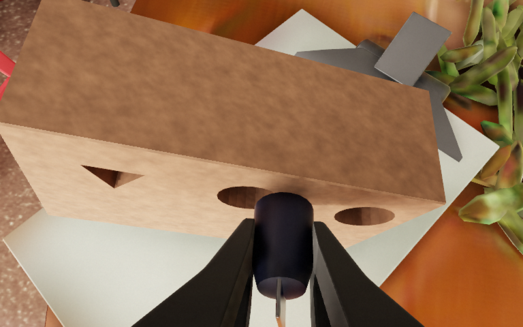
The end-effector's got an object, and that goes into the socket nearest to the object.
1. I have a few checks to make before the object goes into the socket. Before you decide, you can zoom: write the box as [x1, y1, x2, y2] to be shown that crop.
[170, 107, 390, 327]
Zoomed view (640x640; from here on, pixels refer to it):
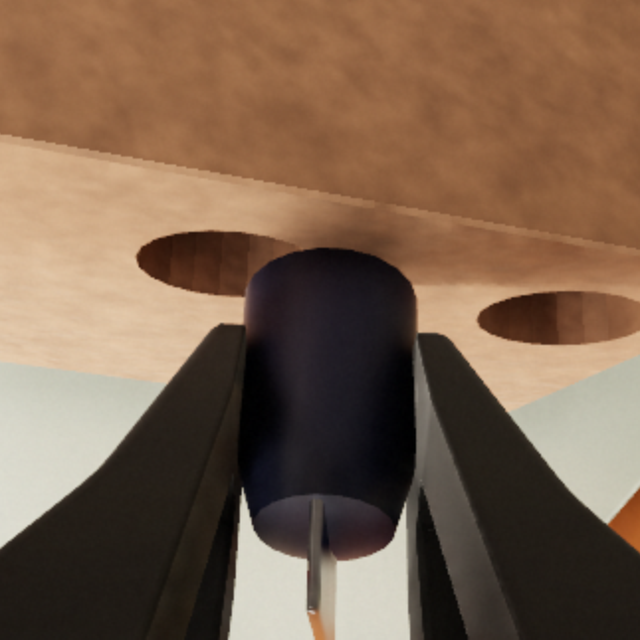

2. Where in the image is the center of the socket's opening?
[228, 266]

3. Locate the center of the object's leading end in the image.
[330, 303]

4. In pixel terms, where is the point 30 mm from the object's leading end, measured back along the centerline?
[322, 573]

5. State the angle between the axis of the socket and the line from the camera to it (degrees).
70°

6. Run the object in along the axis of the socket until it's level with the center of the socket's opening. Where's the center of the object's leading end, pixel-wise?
[331, 269]

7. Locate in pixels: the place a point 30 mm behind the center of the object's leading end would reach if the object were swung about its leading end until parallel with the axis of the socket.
[320, 602]

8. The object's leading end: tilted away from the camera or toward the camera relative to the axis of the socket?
Away

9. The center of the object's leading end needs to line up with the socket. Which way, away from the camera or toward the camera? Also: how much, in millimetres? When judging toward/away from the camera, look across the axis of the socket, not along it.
Away, 0.6 mm

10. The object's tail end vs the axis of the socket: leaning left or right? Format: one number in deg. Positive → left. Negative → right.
1

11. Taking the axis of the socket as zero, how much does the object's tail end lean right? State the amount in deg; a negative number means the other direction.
-1
